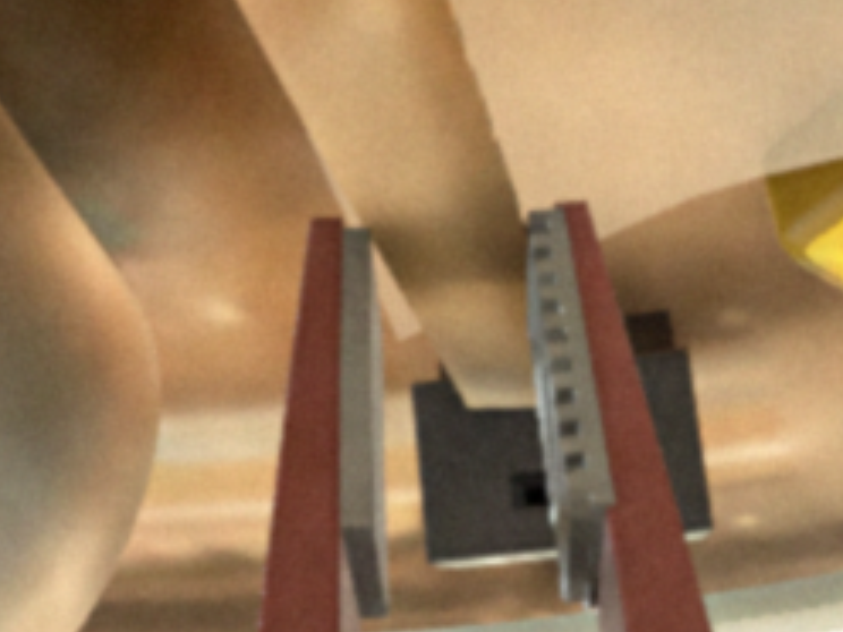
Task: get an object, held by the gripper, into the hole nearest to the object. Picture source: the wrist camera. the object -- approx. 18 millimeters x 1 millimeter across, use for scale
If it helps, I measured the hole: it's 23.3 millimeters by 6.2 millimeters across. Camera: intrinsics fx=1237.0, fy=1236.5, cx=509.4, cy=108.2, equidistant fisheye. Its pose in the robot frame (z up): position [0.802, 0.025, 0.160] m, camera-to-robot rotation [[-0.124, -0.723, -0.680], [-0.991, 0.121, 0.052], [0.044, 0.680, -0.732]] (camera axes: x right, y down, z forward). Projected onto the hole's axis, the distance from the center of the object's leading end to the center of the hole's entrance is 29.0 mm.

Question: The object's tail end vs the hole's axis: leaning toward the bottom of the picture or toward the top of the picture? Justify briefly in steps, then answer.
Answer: Leading end at (526, 403)
50 mm back along its center line: (459, 258)
If it were straight, that would be at (491, 339)
The difference has a component of 84.0 px toward the top of the picture
At about 8.4 px/mm, that's 84.0 / 8.4 = 10.0 mm
Its tail end leans asin(10.0 / 50) = 12° that way, so its leading end points toward the bottom of the picture
=> Up

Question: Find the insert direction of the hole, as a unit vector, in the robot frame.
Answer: [-0.91, 0.00, -0.42]

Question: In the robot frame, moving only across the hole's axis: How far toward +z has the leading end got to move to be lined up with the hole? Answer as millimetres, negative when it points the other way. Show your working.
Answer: Move to the right ≈ 6.4 mm, along [-0.04, -1.00, 0.08]
Move toward the bottom of the picture ≈ 10.2 mm, along [-0.41, 0.09, 0.91]
z: 6.4 × 0.08 + 10.2 × 0.91 = 9.8 mm
=> 9.8

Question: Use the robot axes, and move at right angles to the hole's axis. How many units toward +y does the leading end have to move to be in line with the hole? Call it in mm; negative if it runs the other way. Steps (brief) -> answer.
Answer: Move to the right ≈ 6.4 mm, along [-0.04, -1.00, 0.08]
Move toward the bottom of the picture ≈ 10.2 mm, along [-0.41, 0.09, 0.91]
y: 6.4 × -1.0 + 10.2 × 0.09 = -5.5 mm
=> -5.5

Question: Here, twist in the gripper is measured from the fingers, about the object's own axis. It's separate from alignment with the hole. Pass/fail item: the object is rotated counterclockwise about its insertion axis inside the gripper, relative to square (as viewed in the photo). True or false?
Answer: False

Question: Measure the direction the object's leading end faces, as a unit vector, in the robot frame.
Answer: [-0.97, -0.06, -0.22]

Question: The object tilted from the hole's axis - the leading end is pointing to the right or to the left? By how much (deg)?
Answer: 4 deg right

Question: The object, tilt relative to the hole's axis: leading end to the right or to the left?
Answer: Right

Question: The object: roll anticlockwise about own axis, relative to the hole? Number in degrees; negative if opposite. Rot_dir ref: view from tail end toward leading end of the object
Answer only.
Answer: -7

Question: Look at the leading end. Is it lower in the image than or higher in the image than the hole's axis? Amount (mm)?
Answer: 10.2 mm higher

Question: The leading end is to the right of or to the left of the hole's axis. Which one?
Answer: Left

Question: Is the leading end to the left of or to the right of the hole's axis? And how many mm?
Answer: 6.4 mm left

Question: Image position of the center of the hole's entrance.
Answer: (577, 484)

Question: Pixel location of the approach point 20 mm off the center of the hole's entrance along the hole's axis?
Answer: (571, 474)
